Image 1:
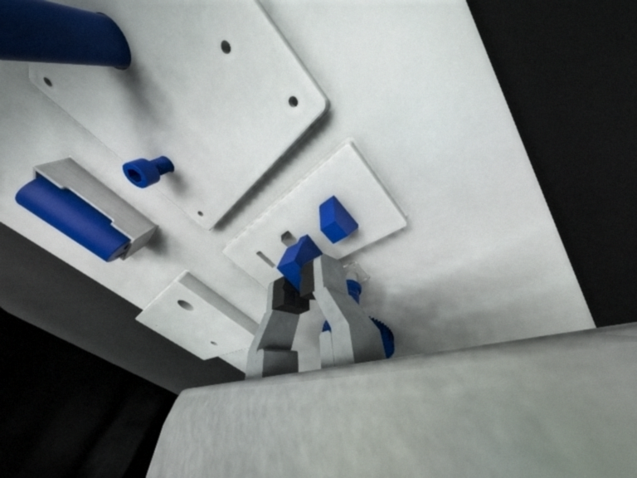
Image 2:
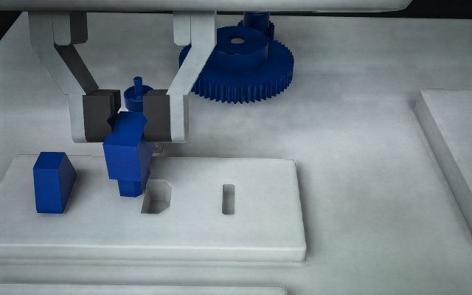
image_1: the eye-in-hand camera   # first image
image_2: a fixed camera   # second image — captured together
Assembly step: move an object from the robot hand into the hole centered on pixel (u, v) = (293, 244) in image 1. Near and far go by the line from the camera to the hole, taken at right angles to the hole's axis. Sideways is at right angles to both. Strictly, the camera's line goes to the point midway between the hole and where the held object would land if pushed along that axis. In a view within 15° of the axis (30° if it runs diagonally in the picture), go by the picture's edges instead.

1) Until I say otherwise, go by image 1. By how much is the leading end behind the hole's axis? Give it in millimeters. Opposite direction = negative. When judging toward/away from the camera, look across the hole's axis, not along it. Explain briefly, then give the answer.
Image 1: leading end at (310, 246), hole at (293, 244)
Image 2: leading end at (136, 182), hole at (156, 195)
Let g be the gap along the axis, d the offset away from image 1's camera, and s the offset to the right in image 1
s ≈ 9.7 mm
In image 1 it looks -3.8 mm out along the axis: 0.69 g + 0.73 d - 0.04 s = -3.8
In image 2 it looks -7.3 mm across the axis (right is positive): 0.97 d - 0.25 s = -7.3
Solving: g = 0.4 mm, d = -5.0 mm
Answer: -5.0
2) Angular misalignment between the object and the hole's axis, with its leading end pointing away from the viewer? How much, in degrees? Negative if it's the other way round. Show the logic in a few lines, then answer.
Leading end at (310, 246)
20 mm back along its center line: (301, 269)
If it were straight, that would be at (300, 269)
The difference has a component of 0.2 px toward the viewer
At about 1.26 px/mm, that's 0.2 / 1.26 = 0.2 mm
Its back end leans asin(0.2 / 20) = 1° that way, so its leading end points away from the viewer
Answer: 1
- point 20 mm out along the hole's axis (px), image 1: (281, 267)
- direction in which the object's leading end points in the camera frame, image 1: [0.21, -0.59, 0.78]
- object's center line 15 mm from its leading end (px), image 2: (131, 152)
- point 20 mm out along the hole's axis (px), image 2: (152, 154)
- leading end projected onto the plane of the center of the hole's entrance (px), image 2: (136, 183)
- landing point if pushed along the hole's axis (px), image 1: (310, 246)
